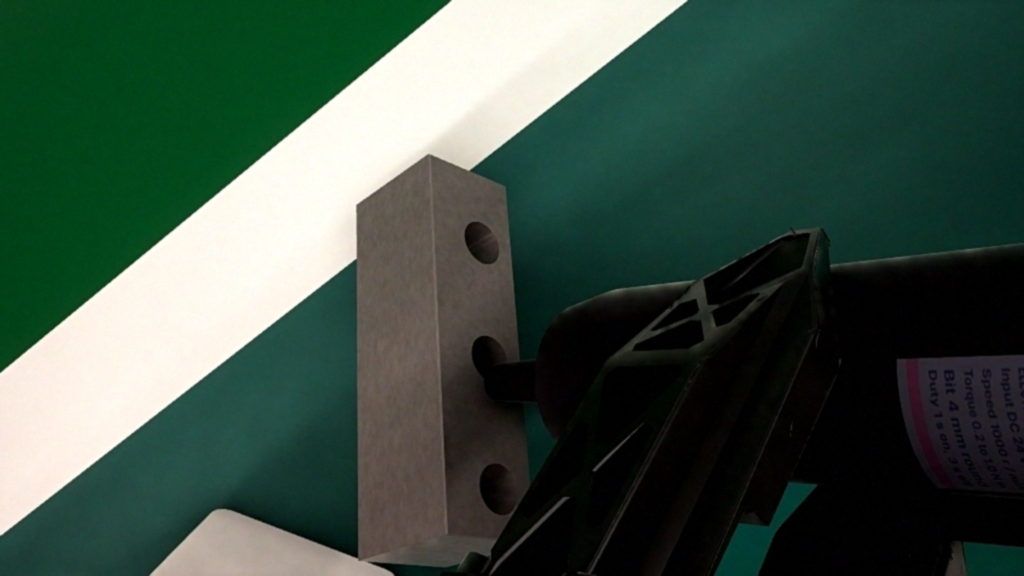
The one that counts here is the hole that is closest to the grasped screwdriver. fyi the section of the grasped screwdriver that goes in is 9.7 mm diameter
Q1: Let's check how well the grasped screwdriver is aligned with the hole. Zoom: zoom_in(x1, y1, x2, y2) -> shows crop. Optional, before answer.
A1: zoom_in(410, 290, 590, 470)
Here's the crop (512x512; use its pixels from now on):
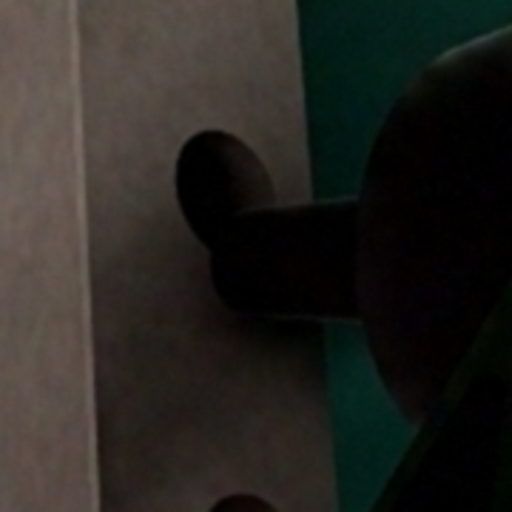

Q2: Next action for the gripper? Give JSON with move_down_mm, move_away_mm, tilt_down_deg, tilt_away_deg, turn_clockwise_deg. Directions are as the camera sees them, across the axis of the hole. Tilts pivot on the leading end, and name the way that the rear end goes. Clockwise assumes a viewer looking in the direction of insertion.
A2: {"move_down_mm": -5.3, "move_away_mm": 2.3, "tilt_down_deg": -14, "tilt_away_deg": 8, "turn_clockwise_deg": 0}
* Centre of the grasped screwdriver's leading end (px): [249, 261]
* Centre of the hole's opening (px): [227, 195]
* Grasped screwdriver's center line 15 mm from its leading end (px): [388, 259]
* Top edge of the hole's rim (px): [199, 132]
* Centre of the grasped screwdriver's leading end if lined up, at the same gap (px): [239, 190]
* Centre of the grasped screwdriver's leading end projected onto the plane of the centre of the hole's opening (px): [237, 267]
